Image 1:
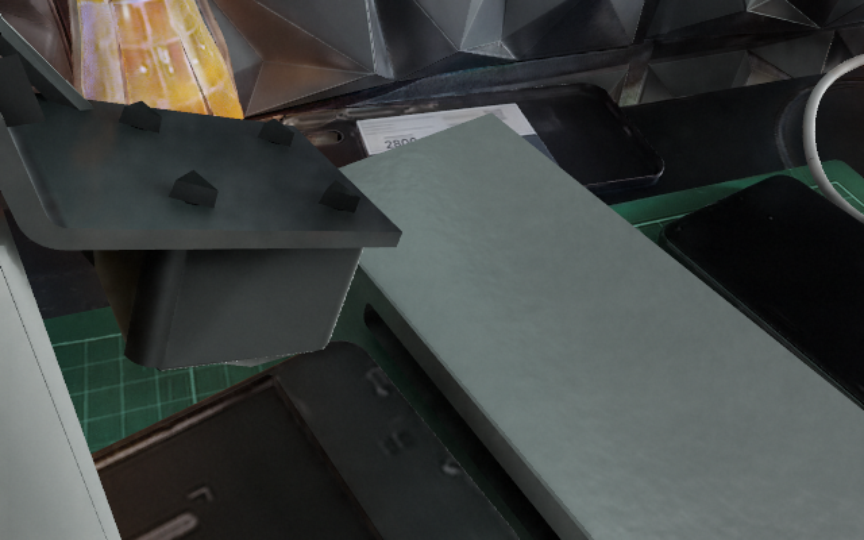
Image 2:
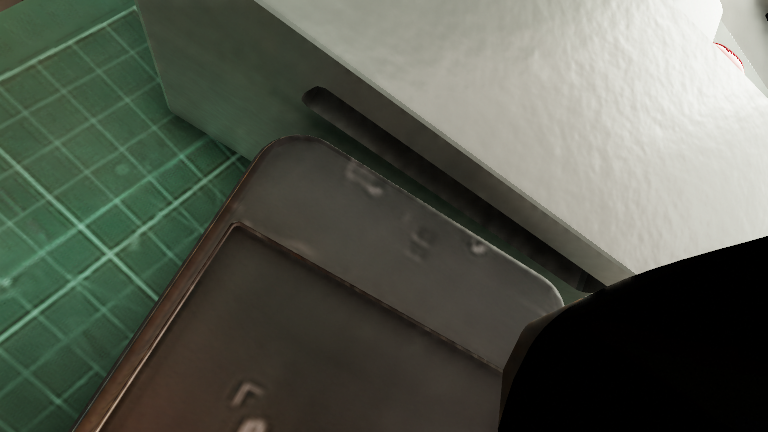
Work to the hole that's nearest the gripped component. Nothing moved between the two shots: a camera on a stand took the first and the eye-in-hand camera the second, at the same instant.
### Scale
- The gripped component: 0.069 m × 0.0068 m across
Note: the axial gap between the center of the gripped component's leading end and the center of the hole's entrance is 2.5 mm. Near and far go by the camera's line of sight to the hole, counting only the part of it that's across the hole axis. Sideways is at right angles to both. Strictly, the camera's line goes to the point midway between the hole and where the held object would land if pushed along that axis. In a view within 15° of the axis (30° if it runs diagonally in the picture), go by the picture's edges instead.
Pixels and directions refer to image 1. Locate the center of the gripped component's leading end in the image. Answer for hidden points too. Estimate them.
[437, 436]
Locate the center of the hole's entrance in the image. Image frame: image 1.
[458, 428]
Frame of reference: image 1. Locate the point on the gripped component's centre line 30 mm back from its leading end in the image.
[304, 516]
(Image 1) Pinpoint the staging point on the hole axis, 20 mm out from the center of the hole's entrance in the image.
[371, 481]
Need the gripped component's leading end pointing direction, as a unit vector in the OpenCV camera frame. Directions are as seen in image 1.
[0.82, -0.39, 0.42]
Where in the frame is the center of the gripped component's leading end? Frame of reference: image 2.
[438, 210]
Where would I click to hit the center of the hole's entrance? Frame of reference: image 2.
[468, 203]
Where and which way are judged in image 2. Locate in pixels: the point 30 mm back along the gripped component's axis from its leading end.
[368, 354]
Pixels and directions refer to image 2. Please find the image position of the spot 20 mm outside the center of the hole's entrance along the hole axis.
[424, 299]
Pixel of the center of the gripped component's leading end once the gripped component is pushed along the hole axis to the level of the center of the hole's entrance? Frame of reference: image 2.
[443, 200]
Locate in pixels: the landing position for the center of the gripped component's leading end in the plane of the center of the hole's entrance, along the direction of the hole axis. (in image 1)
[447, 430]
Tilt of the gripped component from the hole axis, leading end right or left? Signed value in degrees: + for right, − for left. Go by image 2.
0
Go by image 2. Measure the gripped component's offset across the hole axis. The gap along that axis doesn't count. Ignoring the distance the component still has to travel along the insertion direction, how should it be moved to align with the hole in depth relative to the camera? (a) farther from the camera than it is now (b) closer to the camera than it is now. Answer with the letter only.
b
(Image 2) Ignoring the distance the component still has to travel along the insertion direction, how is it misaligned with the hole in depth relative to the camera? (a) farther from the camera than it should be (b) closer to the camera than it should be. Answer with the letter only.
a
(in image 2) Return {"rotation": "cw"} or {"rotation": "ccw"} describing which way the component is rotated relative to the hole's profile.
{"rotation": "ccw"}
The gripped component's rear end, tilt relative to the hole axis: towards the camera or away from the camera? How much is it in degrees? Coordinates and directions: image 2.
0 deg
